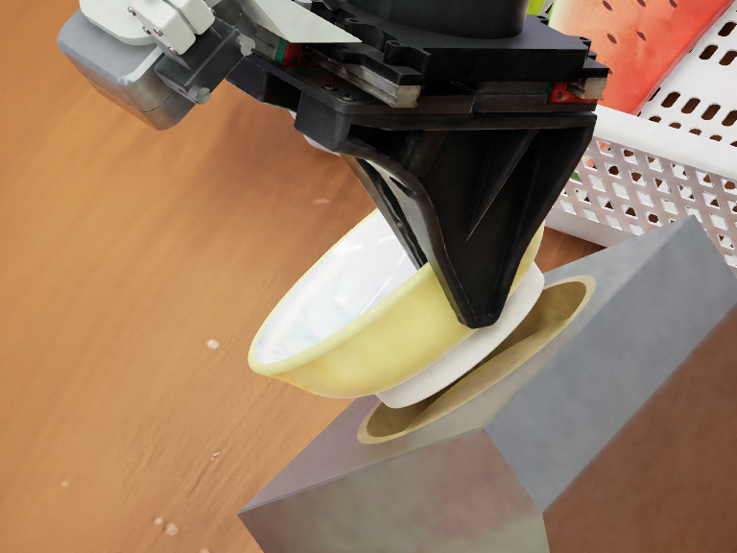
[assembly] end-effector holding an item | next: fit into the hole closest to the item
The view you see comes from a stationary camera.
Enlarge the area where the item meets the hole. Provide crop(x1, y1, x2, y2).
crop(200, 90, 650, 540)
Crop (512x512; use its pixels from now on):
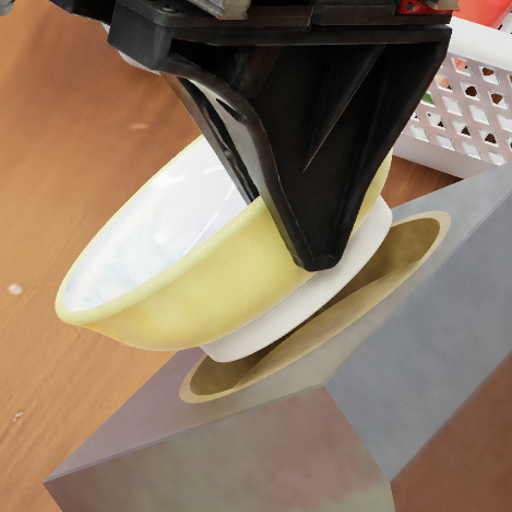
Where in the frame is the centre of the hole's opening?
(313, 305)
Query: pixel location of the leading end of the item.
(302, 285)
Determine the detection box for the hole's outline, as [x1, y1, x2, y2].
[189, 218, 439, 395]
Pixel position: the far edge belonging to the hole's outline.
(296, 280)
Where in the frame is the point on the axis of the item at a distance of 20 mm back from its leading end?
(259, 234)
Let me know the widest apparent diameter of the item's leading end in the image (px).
232 px
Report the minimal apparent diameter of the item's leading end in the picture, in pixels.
58 px
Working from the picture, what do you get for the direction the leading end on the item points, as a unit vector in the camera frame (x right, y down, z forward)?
[0.63, 0.75, 0.21]
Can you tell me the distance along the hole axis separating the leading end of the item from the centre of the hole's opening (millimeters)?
8.0 mm
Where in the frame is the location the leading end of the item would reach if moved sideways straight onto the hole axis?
(299, 283)
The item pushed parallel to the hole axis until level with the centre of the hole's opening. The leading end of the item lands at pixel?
(317, 307)
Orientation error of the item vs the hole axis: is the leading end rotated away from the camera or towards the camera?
away
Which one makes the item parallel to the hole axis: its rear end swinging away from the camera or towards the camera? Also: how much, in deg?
away, 3°
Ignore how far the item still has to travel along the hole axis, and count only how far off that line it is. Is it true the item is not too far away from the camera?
Yes
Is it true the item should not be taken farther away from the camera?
No
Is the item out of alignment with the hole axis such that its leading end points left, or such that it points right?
right
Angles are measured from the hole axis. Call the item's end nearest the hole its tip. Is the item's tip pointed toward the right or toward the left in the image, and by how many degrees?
Toward the right, 6°
